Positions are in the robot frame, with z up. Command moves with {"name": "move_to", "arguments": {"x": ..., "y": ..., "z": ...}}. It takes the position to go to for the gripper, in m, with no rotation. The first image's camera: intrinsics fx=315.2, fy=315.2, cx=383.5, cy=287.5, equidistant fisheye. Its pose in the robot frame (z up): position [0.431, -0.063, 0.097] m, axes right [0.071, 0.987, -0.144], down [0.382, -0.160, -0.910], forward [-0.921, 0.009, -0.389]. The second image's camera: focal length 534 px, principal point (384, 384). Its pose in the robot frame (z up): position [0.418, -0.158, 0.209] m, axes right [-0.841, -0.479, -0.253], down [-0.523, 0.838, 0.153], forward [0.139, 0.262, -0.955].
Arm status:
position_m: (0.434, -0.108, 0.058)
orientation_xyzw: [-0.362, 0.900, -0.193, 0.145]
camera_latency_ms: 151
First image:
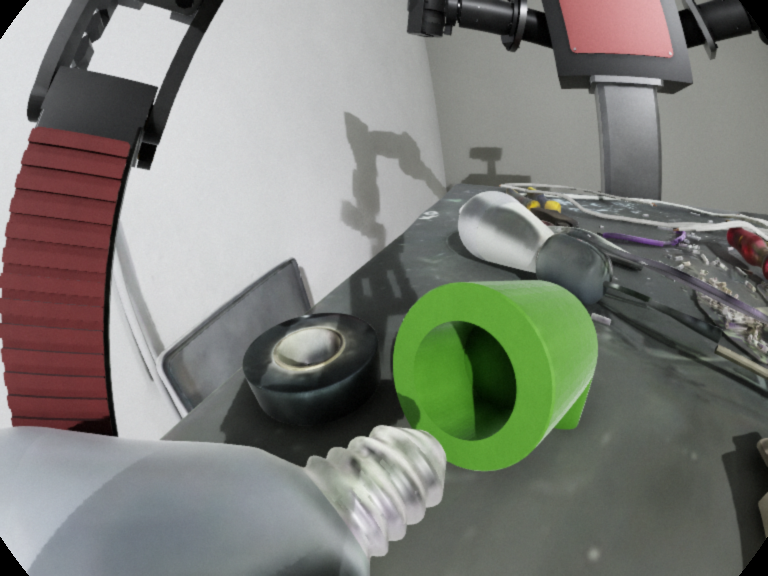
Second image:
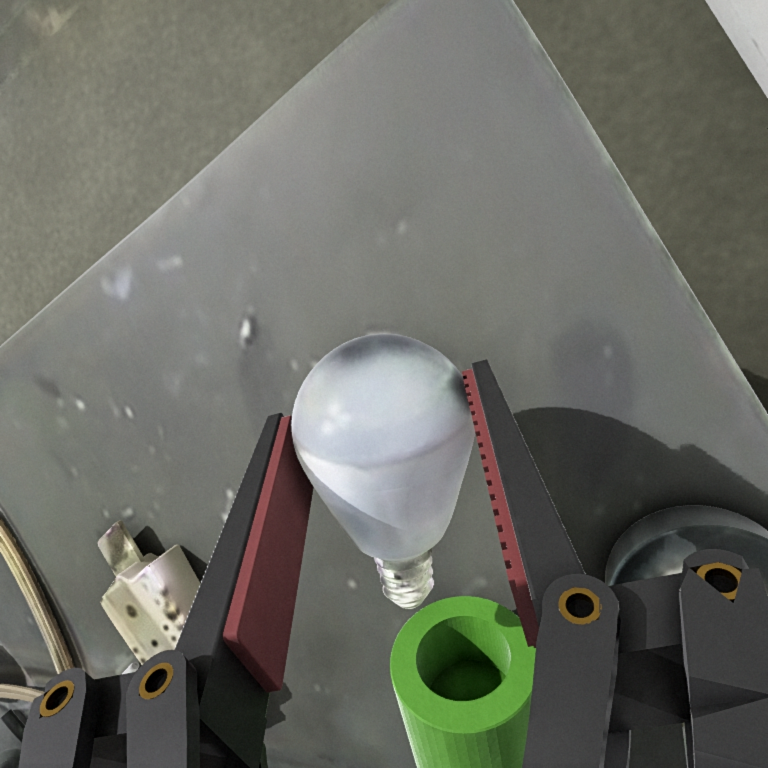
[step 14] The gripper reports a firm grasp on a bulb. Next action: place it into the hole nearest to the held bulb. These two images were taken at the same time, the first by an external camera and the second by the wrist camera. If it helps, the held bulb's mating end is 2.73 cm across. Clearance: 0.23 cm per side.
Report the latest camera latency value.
151 ms

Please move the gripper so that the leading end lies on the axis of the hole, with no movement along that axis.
{"name": "move_to", "arguments": {"x": 0.423, "y": -0.116, "z": 0.057}}
